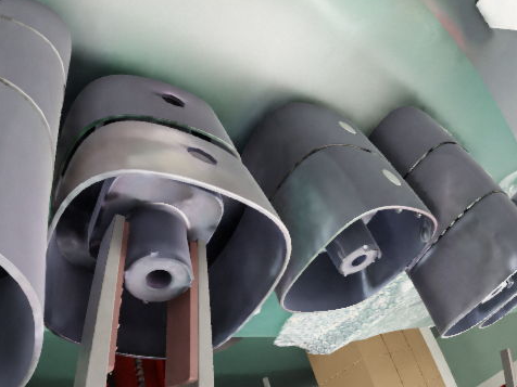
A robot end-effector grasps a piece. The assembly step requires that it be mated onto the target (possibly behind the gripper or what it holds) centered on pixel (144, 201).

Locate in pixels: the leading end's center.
[150, 217]
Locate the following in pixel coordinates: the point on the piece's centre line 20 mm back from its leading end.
[154, 247]
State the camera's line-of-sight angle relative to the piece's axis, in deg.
34.4
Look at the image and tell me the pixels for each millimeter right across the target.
2.2
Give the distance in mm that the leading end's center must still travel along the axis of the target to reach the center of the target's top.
10 mm
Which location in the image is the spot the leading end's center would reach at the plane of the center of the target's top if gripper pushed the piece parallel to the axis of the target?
[147, 202]
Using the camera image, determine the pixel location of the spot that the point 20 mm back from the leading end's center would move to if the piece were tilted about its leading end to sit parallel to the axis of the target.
[158, 253]
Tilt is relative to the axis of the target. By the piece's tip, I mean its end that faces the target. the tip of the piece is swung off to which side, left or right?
right
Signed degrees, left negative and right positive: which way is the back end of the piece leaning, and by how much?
-2.4°
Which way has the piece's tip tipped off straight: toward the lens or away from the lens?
Away from the lens, by 11.5°.
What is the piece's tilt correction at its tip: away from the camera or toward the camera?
The tip needs 11.5° toward the camera.
